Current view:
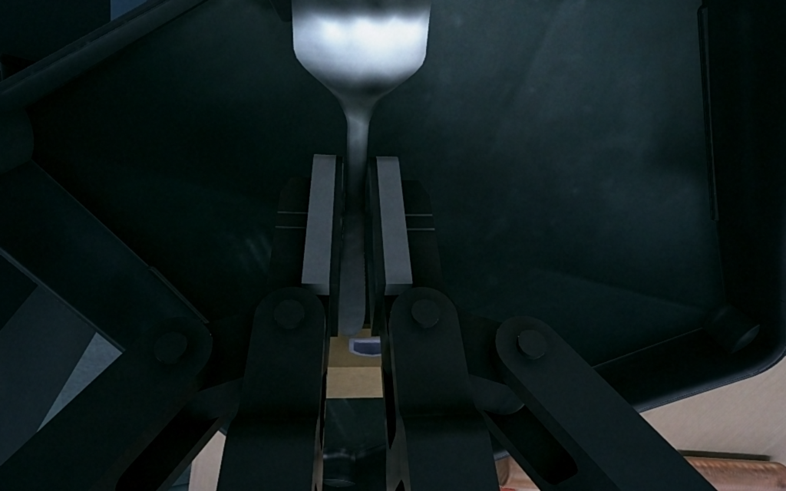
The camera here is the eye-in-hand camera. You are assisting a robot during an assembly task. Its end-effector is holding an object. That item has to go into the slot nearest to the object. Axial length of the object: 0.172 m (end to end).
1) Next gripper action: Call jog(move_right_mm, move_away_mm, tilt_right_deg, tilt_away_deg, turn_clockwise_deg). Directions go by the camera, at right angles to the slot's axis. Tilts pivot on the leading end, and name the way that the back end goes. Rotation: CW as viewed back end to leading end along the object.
jog(9.8, -2.8, 1, 0, 0)

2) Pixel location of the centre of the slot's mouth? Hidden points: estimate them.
x=371, y=347

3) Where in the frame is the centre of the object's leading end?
x=349, y=334

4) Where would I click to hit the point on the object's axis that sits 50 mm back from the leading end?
x=352, y=269

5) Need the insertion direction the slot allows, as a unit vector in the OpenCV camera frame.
[-0.11, 0.56, 0.82]

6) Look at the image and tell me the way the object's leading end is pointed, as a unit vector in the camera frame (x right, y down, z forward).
[-0.10, 0.57, 0.82]

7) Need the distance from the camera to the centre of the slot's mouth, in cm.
19.6 cm

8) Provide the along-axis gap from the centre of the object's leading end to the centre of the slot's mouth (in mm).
3.6 mm

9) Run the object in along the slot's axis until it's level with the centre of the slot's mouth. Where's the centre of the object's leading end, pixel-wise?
x=349, y=337

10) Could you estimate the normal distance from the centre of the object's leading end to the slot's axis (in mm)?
10.2 mm
